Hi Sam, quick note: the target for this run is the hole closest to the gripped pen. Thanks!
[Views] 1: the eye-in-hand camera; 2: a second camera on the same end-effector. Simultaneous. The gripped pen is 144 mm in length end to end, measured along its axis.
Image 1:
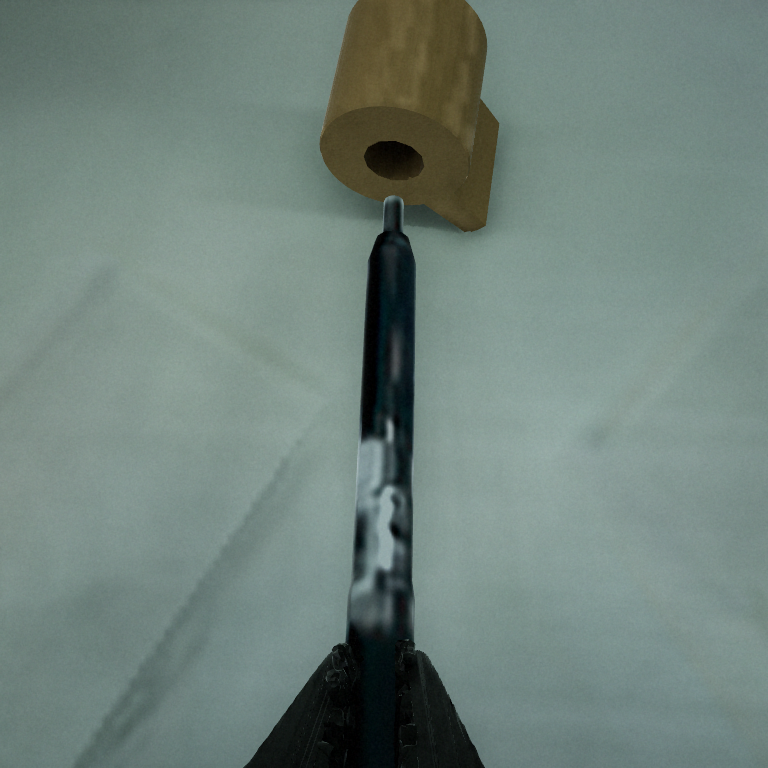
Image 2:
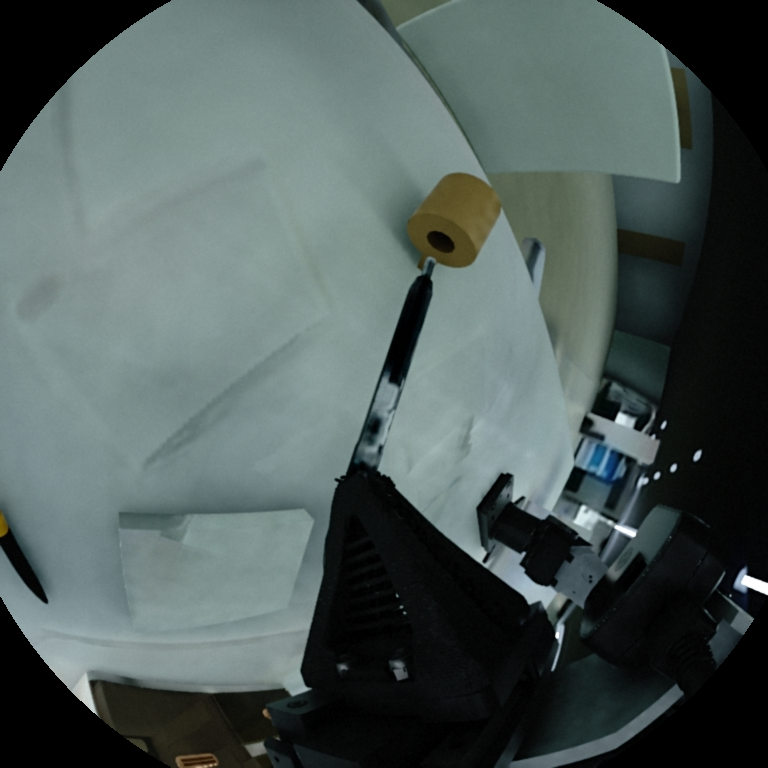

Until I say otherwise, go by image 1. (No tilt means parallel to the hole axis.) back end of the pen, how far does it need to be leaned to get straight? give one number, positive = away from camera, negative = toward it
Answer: +10°
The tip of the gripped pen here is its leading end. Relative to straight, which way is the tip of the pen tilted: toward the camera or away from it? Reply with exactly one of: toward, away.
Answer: away
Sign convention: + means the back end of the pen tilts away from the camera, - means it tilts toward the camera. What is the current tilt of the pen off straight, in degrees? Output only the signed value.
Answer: -10
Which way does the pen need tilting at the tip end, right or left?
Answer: Right
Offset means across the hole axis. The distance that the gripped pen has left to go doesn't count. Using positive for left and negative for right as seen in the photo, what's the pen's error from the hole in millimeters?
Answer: -1.7 mm
